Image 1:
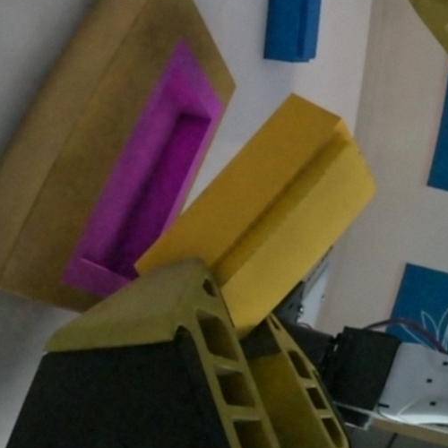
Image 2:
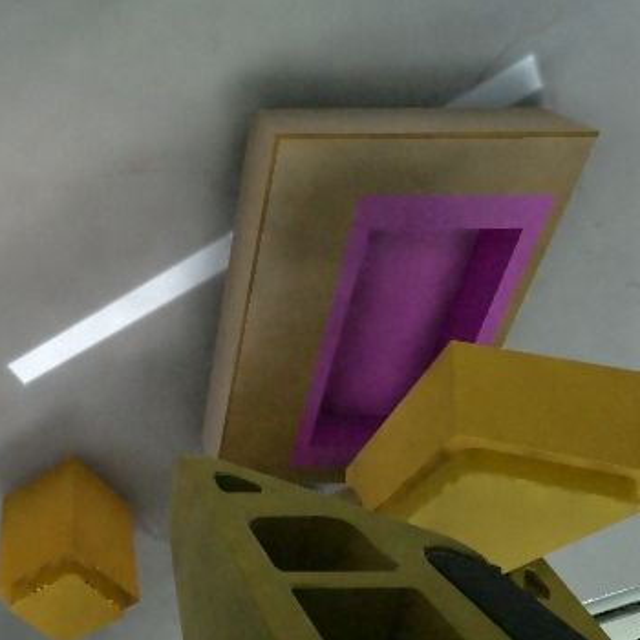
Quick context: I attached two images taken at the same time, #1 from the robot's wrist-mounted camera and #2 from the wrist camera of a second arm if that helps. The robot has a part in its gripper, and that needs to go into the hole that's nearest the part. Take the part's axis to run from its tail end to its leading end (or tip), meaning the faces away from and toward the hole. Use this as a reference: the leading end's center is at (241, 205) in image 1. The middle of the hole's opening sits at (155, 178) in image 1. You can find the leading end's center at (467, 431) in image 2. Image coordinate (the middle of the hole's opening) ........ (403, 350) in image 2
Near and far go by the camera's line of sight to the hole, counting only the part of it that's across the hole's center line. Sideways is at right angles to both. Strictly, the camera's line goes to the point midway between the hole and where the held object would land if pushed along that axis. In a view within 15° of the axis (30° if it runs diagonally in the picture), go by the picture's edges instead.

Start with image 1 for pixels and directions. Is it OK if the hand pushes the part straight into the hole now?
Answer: No. Tilt the part's tail end 19.4° up in the image and 22.2° farther from the camera, pivoting on its leading end. Then guide it straight in.
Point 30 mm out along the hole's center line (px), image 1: (239, 203)
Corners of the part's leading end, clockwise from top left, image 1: (291, 91), (330, 152), (197, 298), (132, 265)
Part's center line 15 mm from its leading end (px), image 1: (273, 233)
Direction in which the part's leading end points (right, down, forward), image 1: [-0.49, -0.41, 0.76]
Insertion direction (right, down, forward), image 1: [-0.85, -0.20, 0.48]
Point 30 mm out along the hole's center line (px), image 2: (463, 427)
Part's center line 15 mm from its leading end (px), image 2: (470, 497)
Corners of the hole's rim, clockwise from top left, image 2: (369, 229), (523, 228), (430, 447), (308, 447)
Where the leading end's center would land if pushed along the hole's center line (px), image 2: (404, 351)
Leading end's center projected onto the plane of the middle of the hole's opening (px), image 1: (155, 179)
